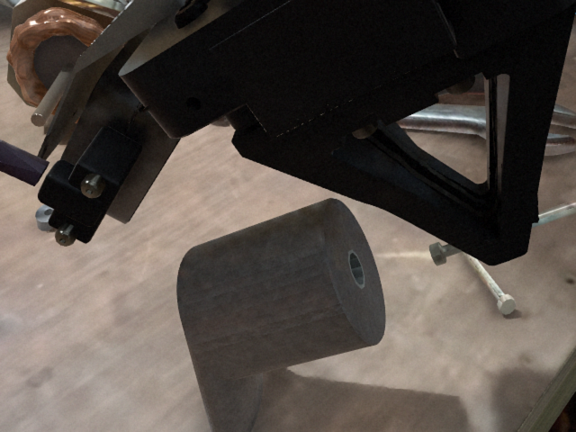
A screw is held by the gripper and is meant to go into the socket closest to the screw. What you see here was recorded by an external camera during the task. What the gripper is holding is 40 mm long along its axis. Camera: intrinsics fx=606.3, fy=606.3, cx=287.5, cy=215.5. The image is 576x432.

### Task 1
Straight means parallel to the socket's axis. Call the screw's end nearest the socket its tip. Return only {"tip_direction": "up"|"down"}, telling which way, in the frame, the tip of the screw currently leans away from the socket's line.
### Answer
{"tip_direction": "down"}

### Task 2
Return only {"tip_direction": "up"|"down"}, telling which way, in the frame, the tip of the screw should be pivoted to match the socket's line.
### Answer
{"tip_direction": "up"}

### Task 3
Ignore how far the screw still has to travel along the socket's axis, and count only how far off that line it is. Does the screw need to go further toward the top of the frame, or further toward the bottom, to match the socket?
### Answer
Further toward the top

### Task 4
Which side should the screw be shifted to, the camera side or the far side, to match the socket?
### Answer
The camera side, 6 mm.

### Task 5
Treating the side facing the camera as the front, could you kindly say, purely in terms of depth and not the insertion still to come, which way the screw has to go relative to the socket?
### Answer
Toward the front

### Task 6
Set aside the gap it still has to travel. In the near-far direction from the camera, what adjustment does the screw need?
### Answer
Move it nearer the camera.
